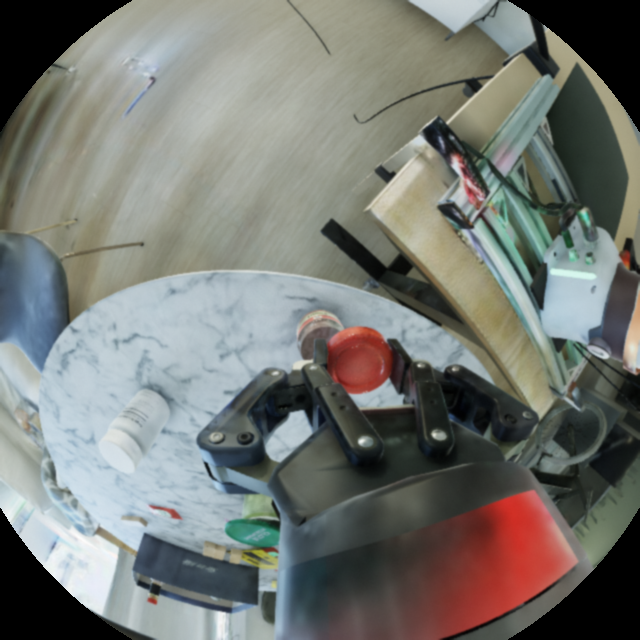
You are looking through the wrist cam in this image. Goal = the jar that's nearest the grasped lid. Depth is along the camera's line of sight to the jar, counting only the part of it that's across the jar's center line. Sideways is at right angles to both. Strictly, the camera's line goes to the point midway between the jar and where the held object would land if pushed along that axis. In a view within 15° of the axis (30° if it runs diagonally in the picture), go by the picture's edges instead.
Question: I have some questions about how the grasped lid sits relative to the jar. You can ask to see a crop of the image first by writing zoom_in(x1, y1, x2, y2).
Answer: zoom_in(260, 240, 420, 400)
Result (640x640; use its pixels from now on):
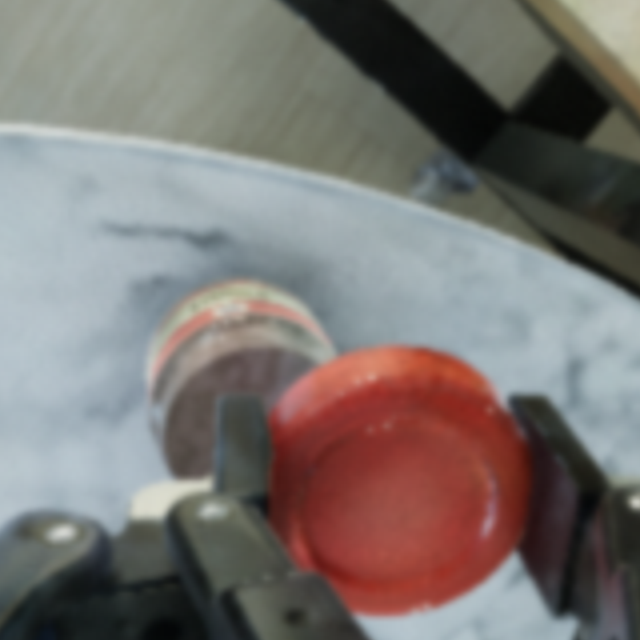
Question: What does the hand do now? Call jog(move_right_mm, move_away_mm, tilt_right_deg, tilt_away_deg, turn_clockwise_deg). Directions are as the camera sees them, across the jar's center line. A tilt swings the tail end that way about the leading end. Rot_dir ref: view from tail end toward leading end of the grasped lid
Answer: jog(-19.5, 6.0, 8, -3, 0)
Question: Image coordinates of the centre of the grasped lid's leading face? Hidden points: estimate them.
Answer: (388,467)
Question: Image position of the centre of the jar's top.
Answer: (259,438)
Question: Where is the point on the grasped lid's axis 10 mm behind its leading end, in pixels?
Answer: (396,499)
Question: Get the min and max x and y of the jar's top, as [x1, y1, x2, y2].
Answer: [163, 347, 353, 523]
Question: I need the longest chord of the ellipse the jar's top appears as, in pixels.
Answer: 192 px
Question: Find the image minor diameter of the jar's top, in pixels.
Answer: 174 px
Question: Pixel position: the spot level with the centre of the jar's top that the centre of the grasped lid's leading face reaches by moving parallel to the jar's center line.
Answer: (335,375)
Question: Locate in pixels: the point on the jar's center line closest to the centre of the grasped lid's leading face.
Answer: (293,543)
